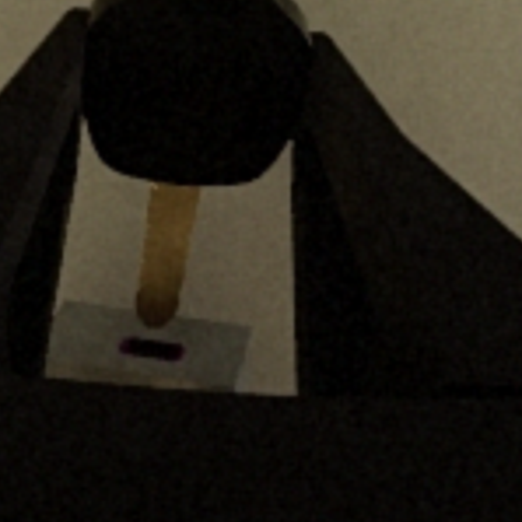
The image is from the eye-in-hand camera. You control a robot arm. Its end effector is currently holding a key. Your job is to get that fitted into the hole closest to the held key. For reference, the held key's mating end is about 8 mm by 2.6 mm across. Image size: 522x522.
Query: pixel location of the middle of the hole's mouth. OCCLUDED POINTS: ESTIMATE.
(151, 349)
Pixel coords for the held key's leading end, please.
(153, 325)
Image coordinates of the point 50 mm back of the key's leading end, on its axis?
(187, 115)
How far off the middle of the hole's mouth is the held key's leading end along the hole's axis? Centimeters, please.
0.39 cm
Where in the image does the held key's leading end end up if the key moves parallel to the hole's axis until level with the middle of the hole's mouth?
(153, 341)
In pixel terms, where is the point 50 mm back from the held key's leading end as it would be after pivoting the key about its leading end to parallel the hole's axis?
(148, 79)
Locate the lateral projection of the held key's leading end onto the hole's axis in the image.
(150, 332)
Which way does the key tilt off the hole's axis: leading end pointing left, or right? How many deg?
Left, 7°
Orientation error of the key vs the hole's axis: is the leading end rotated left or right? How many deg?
Left, 7°
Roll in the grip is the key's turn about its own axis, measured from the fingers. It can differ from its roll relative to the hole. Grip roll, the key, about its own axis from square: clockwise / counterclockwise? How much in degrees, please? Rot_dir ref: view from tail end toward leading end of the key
Hard to tell from this view: somewhere between 19° clockwise and 11° counterclockwise. A closer look or another angle would help.
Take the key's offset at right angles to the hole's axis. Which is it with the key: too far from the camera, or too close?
Too far from the camera, 2.3 mm.
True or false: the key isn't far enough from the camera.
False
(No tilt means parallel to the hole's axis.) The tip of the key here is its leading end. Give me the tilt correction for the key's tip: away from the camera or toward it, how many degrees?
Toward the camera, 12°
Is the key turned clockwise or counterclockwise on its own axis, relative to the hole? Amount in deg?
Hard to tell from this view: somewhere between 1° clockwise and 30° counterclockwise. A closer look or another angle would help.
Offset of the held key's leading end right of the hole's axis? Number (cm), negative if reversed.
0.05
